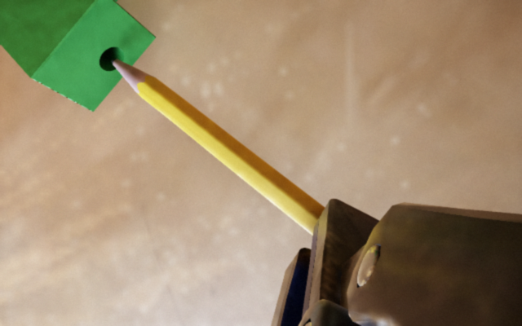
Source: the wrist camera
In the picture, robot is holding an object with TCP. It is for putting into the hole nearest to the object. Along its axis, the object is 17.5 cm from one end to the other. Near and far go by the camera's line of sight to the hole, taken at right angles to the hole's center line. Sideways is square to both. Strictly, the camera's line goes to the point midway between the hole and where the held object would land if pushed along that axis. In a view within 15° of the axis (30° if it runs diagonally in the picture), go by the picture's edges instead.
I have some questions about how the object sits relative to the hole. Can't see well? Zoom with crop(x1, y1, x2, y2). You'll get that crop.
crop(60, 10, 170, 120)
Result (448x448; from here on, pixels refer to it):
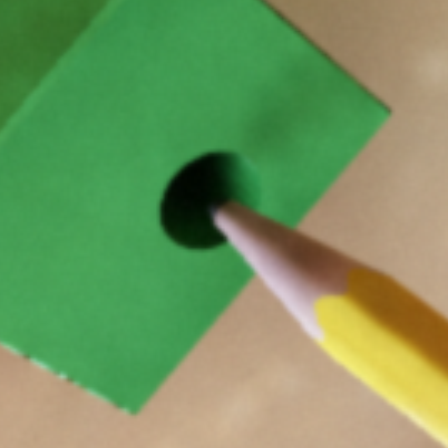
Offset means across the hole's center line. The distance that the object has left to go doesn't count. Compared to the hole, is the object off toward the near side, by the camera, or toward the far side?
Toward the near side, 2.1 mm.
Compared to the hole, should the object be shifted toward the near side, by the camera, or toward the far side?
Toward the far side, 2.1 mm.
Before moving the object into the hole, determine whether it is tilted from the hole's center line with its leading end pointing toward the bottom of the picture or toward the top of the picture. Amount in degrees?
Down, 4.0°
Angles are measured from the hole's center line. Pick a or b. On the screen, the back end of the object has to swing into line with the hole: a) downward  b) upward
a
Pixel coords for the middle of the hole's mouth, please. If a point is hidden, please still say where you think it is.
(211, 200)
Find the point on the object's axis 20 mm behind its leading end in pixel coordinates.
(391, 342)
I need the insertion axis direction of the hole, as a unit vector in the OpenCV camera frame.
[-0.66, -0.60, 0.45]
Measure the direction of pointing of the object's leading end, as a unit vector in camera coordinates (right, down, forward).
[-0.71, -0.55, 0.44]
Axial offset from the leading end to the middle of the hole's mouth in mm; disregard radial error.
2.7 mm
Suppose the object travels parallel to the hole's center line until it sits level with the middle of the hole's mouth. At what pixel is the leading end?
(196, 186)
